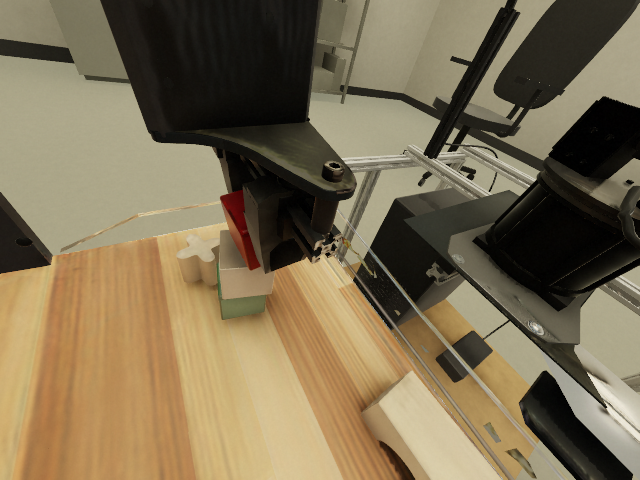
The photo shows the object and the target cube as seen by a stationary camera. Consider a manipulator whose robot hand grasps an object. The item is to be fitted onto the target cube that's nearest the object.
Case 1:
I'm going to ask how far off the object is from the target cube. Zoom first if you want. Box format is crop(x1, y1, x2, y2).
crop(170, 170, 350, 350)
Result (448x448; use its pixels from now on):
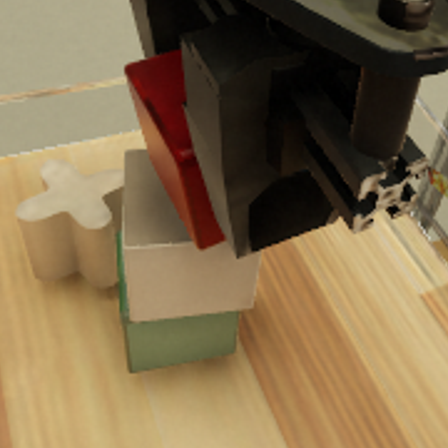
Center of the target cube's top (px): [192, 190]
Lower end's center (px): [238, 181]
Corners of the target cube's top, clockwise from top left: [123, 147], [248, 144], [266, 237], [121, 248]
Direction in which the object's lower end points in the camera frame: [-0.09, 0.65, 0.75]
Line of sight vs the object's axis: 40°
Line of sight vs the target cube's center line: 44°
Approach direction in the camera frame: [-0.21, 0.71, 0.67]
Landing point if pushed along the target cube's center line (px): [237, 197]
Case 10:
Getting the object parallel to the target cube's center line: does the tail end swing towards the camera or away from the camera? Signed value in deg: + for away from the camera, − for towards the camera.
4
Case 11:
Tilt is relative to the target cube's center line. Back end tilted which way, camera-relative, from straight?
Toward the camera.
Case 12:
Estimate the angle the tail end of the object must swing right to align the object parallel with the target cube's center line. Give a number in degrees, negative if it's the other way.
8
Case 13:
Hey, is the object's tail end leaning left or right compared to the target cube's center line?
Left
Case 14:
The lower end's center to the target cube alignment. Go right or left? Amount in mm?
Left, 10.1 mm
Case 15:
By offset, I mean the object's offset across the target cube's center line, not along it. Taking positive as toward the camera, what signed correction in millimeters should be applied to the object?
-1.8 mm
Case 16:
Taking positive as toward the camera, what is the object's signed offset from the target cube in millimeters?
+1.8 mm
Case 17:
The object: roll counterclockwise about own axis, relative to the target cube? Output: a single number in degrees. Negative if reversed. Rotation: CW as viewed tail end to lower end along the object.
17
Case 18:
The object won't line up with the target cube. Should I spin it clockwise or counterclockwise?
Spin it 17° clockwise.
